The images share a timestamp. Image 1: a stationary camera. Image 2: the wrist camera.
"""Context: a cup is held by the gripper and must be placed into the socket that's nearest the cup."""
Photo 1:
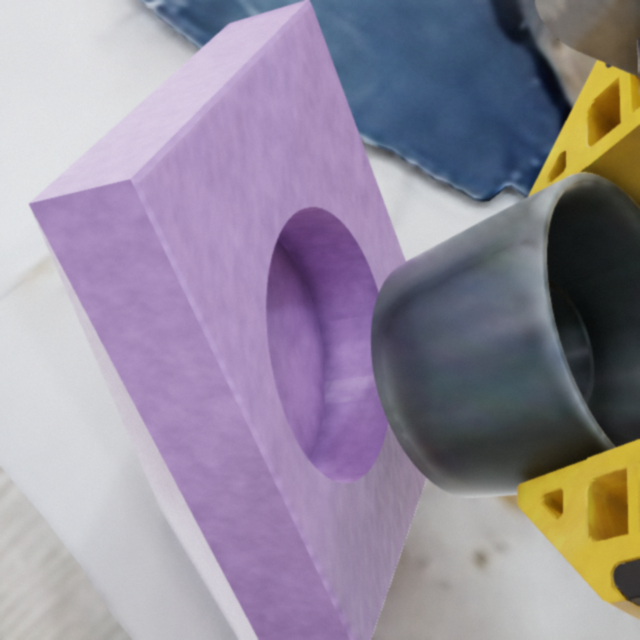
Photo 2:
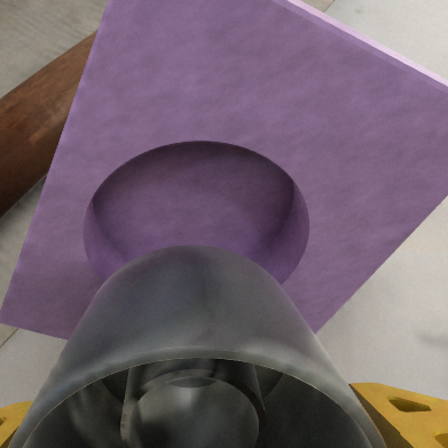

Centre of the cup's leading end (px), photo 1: (445, 377)
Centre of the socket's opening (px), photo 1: (335, 343)
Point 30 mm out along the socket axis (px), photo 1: (471, 323)
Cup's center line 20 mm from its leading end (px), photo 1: (525, 354)
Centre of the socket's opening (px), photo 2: (196, 241)
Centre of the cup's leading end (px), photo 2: (190, 339)
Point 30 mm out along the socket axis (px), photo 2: (204, 336)
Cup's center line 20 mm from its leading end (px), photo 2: (192, 400)
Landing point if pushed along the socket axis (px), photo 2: (187, 283)
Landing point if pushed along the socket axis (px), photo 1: (364, 387)

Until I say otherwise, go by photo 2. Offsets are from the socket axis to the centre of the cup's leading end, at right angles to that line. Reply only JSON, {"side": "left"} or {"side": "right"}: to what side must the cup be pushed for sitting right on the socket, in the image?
{"side": "right"}

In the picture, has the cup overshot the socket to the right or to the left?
It has overshot to the left.

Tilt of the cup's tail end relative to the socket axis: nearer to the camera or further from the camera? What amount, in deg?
16° nearer

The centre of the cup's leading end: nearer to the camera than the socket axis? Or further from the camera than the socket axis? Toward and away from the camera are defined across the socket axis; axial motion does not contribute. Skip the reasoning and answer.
Further

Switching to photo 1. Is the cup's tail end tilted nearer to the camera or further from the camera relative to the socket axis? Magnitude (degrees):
15° nearer
